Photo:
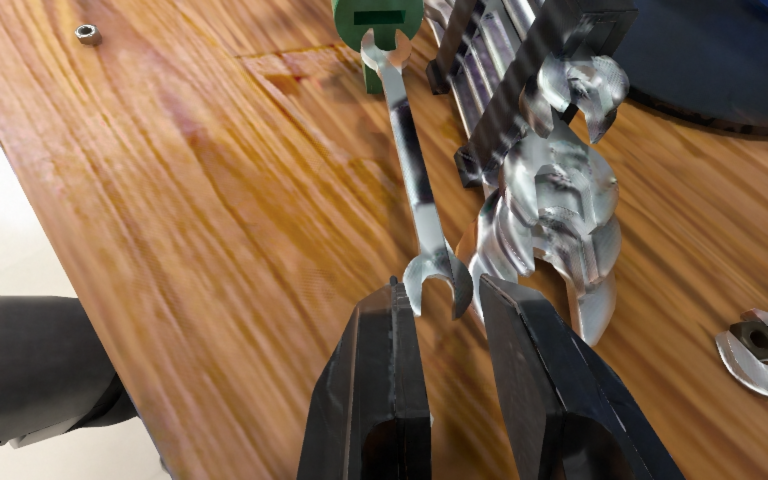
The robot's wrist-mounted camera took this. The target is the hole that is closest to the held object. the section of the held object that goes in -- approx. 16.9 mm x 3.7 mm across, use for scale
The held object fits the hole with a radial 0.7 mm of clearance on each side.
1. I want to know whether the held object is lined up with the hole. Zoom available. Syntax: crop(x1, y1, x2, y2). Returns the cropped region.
crop(260, 0, 510, 250)
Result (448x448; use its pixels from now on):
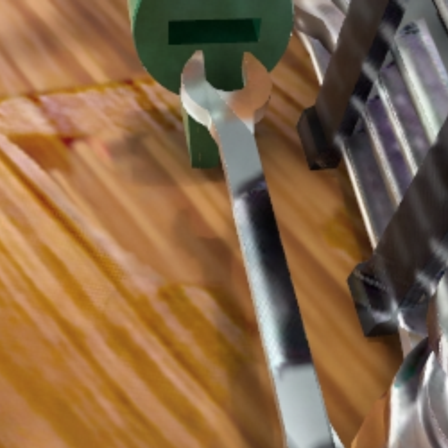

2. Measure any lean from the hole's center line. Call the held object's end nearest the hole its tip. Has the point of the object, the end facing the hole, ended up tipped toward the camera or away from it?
Toward the camera

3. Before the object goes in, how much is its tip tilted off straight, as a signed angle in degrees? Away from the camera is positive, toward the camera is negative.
-6°
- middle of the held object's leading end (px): (219,57)
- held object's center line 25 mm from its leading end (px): (242,161)
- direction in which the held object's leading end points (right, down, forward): [-0.17, -0.92, 0.35]
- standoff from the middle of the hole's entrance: 7.9 mm
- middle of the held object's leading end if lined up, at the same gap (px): (220,58)
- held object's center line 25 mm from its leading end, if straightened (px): (241,151)
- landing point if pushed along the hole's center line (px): (213,31)
